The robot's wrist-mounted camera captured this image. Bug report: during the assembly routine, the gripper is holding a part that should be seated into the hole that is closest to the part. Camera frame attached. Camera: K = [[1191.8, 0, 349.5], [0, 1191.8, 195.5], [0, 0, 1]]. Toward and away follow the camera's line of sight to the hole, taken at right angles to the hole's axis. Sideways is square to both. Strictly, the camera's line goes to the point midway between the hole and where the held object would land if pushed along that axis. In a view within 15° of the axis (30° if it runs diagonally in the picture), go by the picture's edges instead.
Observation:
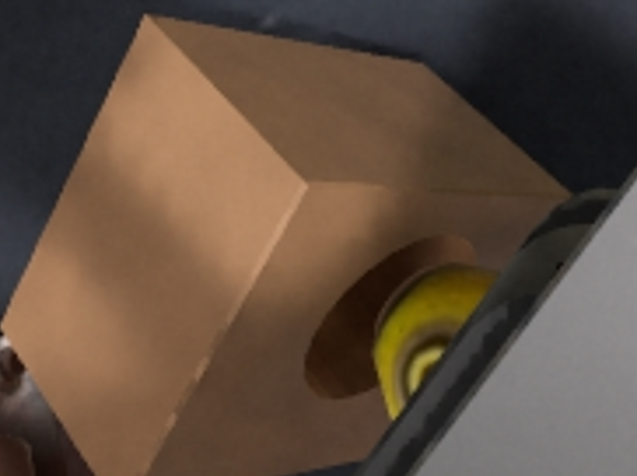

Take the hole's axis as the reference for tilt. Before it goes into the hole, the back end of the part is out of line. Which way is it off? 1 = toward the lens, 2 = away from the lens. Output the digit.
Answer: 2
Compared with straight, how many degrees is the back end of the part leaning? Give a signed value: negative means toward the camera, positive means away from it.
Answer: +7°
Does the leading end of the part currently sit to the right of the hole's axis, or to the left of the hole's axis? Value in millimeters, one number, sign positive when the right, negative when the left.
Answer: 3.3
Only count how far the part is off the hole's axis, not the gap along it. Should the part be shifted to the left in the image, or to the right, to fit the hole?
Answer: It should be shifted to the left.
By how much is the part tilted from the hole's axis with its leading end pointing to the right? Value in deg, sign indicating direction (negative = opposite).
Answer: -4
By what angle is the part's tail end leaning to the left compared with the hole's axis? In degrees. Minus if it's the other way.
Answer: -4
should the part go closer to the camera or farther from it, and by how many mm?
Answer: farther from the camera, 7.2 mm
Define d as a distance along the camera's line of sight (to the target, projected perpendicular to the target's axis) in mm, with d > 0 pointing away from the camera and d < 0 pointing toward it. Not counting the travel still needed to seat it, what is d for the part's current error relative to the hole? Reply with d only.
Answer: -7.2
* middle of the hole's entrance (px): [393, 319]
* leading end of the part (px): [407, 300]
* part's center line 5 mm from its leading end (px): [432, 323]
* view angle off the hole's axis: 63°
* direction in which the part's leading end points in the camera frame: [-0.67, -0.60, 0.43]
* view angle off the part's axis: 70°
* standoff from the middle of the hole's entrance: 3.0 mm
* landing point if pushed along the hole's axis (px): [394, 286]
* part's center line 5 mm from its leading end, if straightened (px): [429, 324]
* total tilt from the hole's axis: 8°
